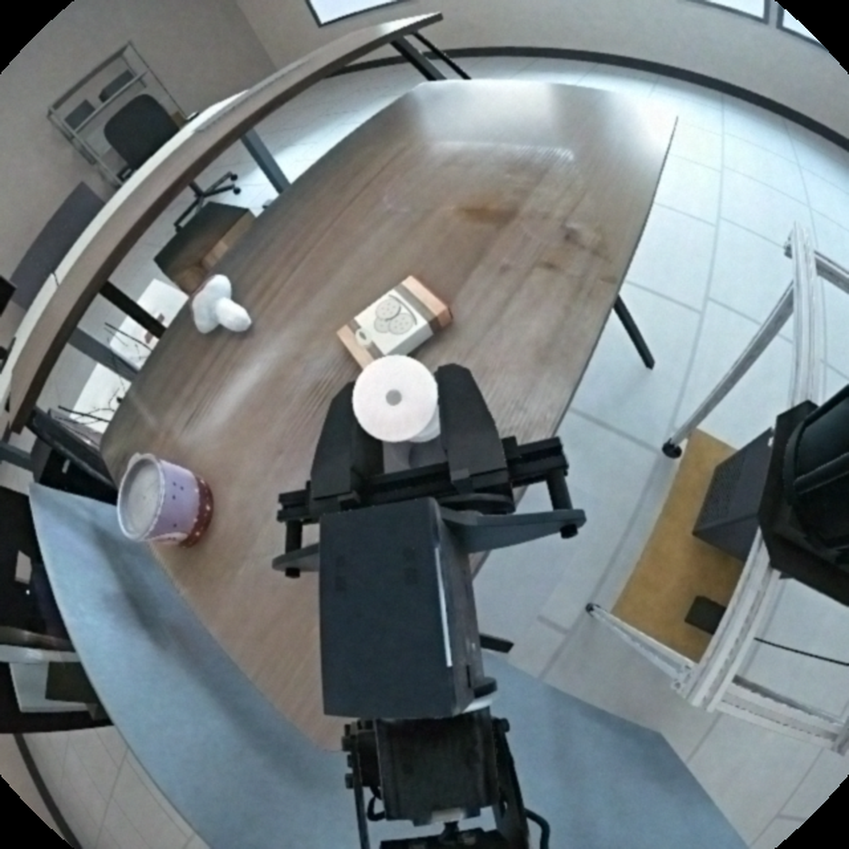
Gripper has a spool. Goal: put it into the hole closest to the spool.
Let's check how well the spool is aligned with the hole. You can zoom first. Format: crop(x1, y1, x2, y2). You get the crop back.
crop(290, 290, 540, 540)
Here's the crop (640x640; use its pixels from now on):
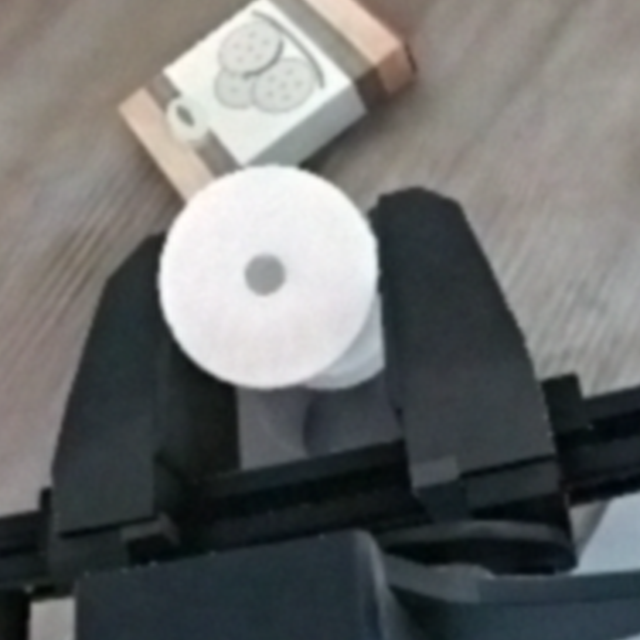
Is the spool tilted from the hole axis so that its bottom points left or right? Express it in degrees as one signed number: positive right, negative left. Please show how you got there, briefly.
Bottom at [328, 306]
30 mm back along its center line: [294, 289]
If it were straight, that would be at [272, 229]
The difference has a component of 20.0 px right
At about 6.22 px/mm, that's 20.0 / 6.22 = 3.2 mm
Its back end leans asin(3.2 / 30) = 6° that way, so its bottom points left
=> -6
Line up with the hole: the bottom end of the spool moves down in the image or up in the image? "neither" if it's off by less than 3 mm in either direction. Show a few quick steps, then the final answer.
Bottom at [328, 306], hole at [332, 381]
Gap along the axis ≈ 10.0 mm
Pushed straight in, it lands at [343, 326]
Its miss has a component of 53.2 px up in the image
Scale that way ≈ 4.93 px/mm
Offset = 53.2 / 4.93 = 10.8 mm
=> down
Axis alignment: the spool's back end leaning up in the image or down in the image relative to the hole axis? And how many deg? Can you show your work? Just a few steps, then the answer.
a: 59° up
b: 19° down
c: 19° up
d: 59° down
Bottom at [328, 306]
30 mm back along its center line: [294, 289]
If it were straight, that would be at [272, 229]
The difference has a component of 57.7 px down in the image
At about 5.81 px/mm, that's 57.7 / 5.81 = 9.9 mm
Its back end leans asin(9.9 / 30) = 19° that way, so its bottom points up in the image
=> b
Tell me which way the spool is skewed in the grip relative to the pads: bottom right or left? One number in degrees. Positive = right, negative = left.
-2
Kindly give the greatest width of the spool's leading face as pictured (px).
165
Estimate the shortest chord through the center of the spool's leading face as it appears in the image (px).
161
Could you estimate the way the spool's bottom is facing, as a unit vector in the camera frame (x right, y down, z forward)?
[0.16, 0.04, 0.99]
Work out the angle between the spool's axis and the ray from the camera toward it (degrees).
11
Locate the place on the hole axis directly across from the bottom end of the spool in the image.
[316, 362]
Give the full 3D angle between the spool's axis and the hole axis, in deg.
20
